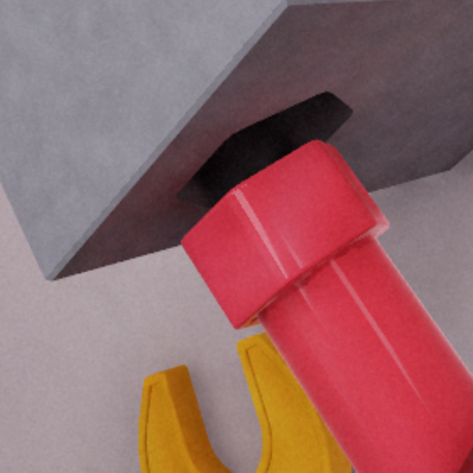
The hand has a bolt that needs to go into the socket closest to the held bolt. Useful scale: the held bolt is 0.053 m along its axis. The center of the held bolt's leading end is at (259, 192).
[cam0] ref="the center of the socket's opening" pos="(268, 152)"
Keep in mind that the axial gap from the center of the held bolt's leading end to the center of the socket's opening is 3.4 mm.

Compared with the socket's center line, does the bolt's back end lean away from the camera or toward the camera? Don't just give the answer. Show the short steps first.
If it were straight, the bolt would be seen about 73° from end-on
It's seen about 79° from end-on
Its back end leans 79 - 73 = 6° away from the camera, so its leading end points toward the camera
Answer: away
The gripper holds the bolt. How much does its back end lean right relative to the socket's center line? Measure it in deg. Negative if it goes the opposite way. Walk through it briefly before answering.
Leading end at (259, 192)
30 mm back along its center line: (423, 435)
If it were straight, that would be at (407, 447)
The difference has a component of 19.7 px right
At about 10.11 px/mm, that's 19.7 / 10.11 = 1.9 mm
Its back end leans asin(1.9 / 30) = 4° that way, so its leading end points left
Answer: 4
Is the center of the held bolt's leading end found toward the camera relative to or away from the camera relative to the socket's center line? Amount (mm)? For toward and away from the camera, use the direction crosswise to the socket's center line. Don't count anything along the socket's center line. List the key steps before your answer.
Leading end at (259, 192), socket at (268, 152)
Gap along the axis ≈ 3.4 mm
Pushed straight in, it lands at (244, 167)
Its miss has a component of 0.0 px away from the camera
Scale that way ≈ 2.8 px/mm
Offset = 0.0 / 2.8 = 0.0 mm
Answer: 0.0 mm
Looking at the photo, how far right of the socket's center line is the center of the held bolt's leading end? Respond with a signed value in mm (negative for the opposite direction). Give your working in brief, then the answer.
Leading end at (259, 192), socket at (268, 152)
Gap along the axis ≈ 3.4 mm
Pushed straight in, it lands at (244, 167)
Its miss has a component of 27.4 px left
Scale that way ≈ 9.01 px/mm
Offset = 27.4 / 9.01 = 3.0 mm
Answer: -3.0
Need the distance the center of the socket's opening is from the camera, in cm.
12.0 cm
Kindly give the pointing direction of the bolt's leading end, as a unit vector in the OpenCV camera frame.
[-0.57, -0.76, 0.32]
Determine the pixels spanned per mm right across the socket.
9.0
